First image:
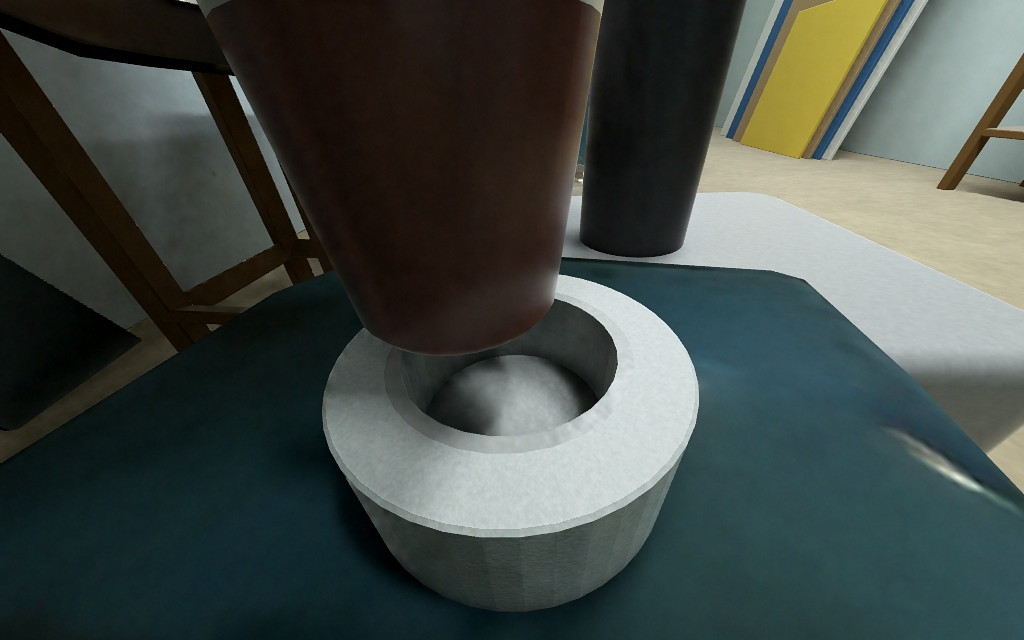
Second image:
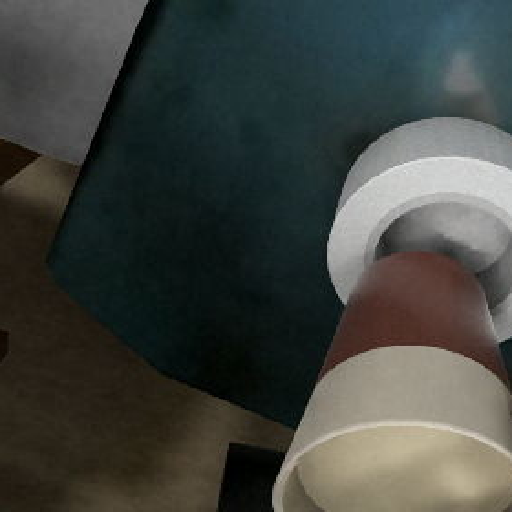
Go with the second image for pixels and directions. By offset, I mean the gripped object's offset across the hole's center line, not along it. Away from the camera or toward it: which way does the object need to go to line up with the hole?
toward
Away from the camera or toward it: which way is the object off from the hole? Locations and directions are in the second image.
away
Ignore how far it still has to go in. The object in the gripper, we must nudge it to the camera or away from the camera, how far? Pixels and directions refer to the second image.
To the camera, 8.2 mm.
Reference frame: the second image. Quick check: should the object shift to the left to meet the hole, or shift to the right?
It should shift to the right.
